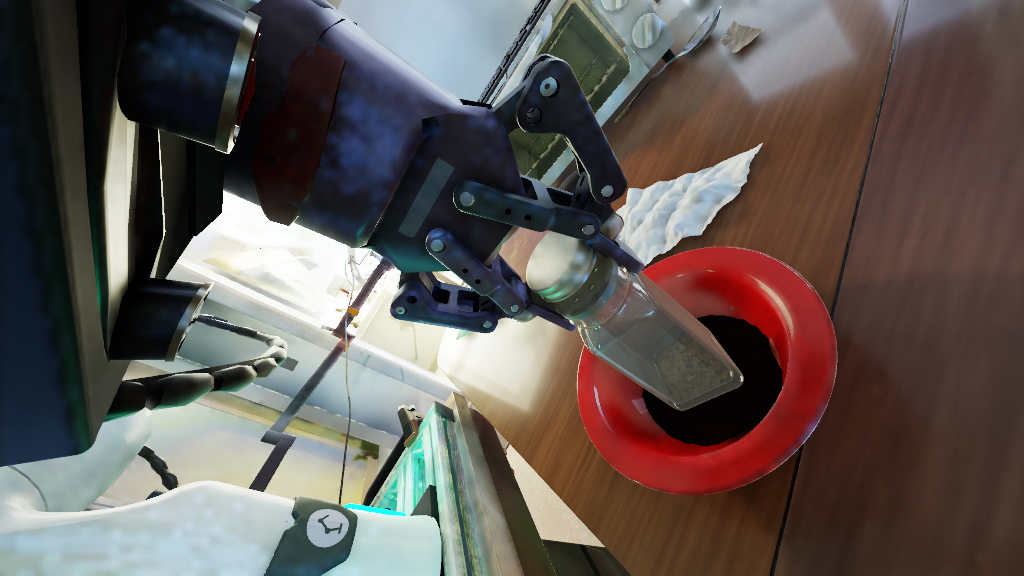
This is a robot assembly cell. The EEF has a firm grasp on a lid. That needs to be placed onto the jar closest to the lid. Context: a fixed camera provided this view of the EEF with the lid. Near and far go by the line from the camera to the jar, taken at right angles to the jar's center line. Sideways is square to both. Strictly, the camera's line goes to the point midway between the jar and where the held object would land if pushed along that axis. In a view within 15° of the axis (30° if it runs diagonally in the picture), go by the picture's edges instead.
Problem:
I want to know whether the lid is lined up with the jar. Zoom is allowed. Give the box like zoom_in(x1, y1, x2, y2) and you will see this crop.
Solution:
zoom_in(510, 190, 660, 340)
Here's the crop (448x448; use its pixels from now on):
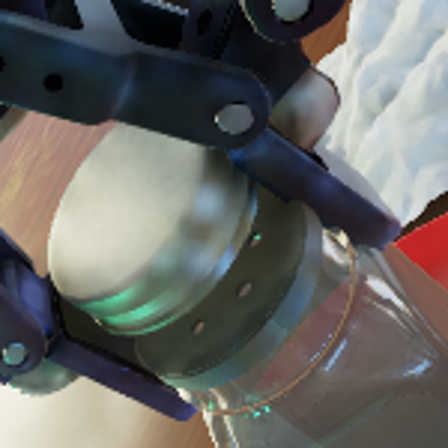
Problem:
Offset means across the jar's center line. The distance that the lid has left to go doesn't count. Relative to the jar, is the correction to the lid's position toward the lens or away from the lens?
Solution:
Toward the lens
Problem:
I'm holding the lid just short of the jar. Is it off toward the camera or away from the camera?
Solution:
It's off away from the camera.
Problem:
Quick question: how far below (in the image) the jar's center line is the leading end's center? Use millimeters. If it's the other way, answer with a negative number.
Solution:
-2
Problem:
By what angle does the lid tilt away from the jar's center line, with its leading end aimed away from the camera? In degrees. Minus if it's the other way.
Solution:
5
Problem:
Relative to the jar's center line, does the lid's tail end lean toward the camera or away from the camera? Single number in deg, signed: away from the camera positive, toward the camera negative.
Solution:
-5
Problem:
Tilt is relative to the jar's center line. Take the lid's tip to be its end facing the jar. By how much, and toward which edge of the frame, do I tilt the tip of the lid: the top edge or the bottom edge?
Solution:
3° toward the bottom edge
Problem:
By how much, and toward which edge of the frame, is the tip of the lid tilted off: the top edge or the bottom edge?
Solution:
3° toward the top edge
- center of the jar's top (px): (209, 275)
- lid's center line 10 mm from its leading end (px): (127, 206)
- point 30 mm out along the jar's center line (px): (80, 184)
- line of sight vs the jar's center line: 60°
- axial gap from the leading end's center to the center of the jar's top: 5 mm
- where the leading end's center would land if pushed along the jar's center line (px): (184, 243)
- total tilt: 6°
